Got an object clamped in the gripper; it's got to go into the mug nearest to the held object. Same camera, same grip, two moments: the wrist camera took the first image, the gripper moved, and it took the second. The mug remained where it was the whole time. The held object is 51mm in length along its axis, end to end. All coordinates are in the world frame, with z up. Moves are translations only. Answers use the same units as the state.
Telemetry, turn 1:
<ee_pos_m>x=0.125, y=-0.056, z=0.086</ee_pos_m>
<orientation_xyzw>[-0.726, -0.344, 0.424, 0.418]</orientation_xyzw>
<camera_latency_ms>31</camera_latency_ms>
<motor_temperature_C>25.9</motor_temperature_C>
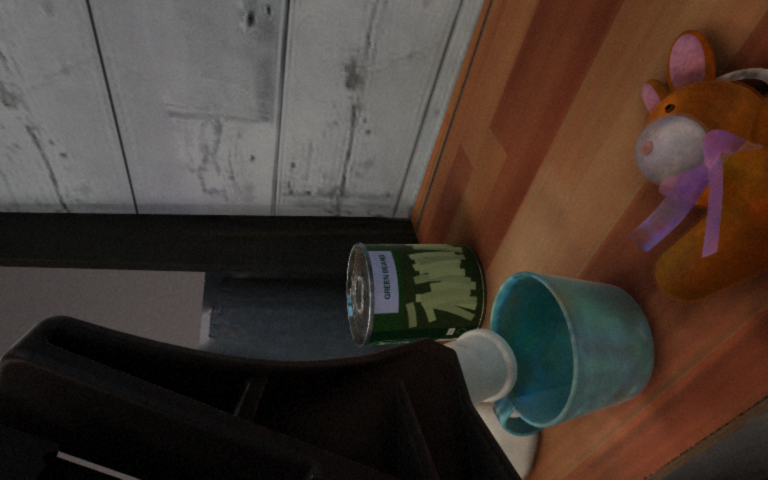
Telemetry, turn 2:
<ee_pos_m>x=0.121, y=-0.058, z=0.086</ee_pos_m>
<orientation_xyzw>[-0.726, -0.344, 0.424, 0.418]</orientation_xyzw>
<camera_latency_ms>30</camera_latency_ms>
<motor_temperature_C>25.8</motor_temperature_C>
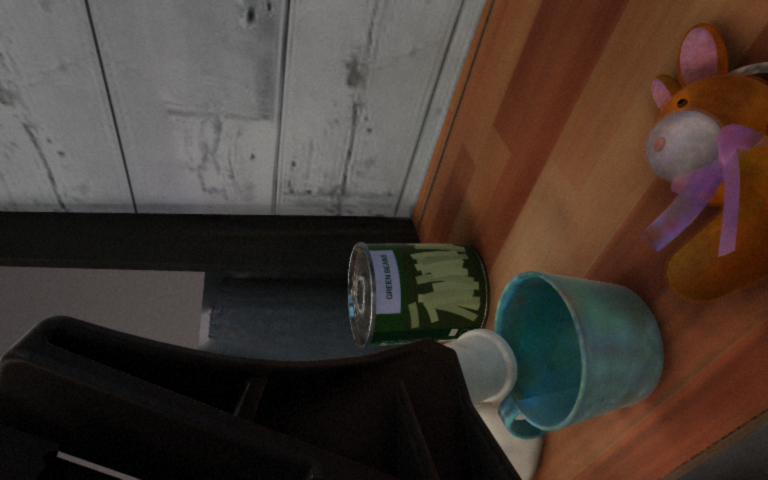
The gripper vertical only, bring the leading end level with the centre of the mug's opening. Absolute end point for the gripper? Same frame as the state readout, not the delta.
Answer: x=0.121, y=-0.058, z=0.078

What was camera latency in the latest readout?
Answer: 30 ms

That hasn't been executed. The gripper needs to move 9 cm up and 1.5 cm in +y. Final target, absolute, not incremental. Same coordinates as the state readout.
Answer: x=0.121, y=-0.043, z=0.176
